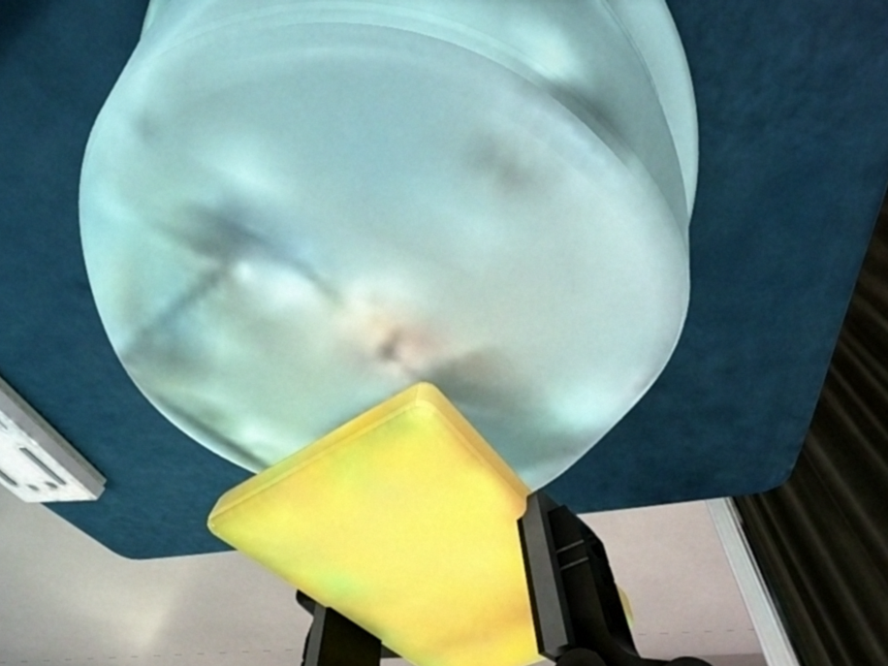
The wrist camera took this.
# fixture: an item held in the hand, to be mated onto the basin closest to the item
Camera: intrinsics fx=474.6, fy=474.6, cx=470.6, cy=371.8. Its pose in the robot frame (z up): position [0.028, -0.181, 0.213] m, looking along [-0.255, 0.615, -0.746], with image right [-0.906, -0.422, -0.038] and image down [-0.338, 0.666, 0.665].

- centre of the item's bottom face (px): [441, 547]
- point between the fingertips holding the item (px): [440, 560]
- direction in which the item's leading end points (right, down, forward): [0.02, -0.54, 0.84]
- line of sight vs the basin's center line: 43 degrees
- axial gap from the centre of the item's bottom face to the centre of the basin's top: 44 mm
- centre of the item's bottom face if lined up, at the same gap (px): [357, 483]
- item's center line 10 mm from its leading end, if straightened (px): [438, 580]
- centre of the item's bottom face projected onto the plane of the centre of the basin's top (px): [451, 434]
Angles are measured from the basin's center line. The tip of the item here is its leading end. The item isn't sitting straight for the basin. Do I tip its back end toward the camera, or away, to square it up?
Away
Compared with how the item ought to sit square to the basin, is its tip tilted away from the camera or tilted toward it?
Away from the camera
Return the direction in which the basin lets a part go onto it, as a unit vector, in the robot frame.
[0.00, 0.00, -1.00]
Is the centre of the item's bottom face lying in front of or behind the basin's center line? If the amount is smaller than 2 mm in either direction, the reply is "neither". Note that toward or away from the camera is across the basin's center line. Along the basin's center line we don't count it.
behind
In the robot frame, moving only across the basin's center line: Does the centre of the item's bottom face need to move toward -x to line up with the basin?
no
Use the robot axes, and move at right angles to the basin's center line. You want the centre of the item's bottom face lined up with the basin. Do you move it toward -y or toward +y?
-y
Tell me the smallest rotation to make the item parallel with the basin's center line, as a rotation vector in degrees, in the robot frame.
[-9, -3, 0]
